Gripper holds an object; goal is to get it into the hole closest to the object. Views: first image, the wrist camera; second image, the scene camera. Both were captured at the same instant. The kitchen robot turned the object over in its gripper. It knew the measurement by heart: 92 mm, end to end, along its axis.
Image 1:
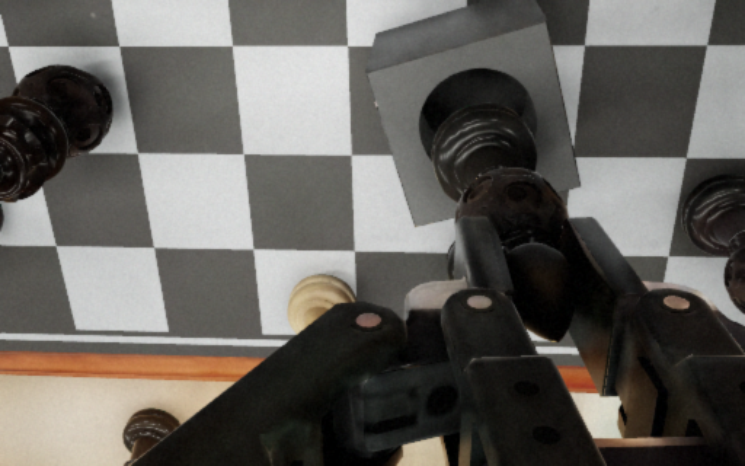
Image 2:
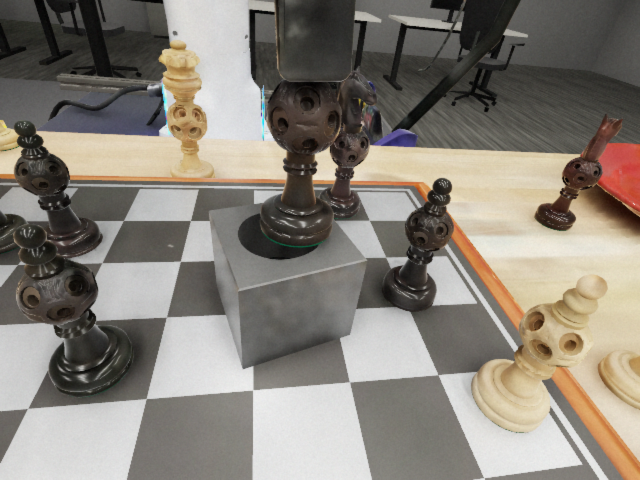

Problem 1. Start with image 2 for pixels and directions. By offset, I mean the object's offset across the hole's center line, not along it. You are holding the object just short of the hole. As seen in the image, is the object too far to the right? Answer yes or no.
Yes
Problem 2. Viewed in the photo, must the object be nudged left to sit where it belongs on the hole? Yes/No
Yes
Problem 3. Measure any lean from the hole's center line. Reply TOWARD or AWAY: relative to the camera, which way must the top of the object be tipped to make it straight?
TOWARD
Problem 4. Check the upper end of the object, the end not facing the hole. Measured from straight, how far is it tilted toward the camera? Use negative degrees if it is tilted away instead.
-5.6°
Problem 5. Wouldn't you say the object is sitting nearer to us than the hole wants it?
No
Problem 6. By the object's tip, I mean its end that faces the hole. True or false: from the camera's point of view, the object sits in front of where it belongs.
False
